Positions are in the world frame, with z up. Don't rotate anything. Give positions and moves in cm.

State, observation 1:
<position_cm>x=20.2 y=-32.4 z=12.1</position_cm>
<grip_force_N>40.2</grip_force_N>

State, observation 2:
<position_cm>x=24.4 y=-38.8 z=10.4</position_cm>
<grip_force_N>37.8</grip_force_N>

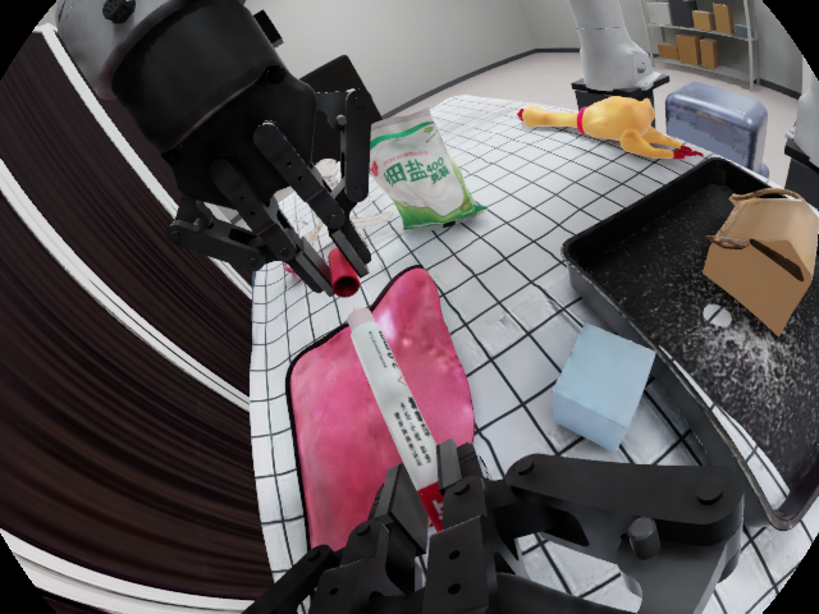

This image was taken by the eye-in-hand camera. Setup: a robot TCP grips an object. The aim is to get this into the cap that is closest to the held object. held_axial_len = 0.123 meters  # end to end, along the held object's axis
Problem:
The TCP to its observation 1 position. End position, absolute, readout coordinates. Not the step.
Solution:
x=20.2 y=-32.4 z=12.1
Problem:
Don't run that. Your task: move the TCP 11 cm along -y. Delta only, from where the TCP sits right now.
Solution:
x=0.0 y=-11.0 z=0.0
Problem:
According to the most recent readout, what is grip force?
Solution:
37.8 N
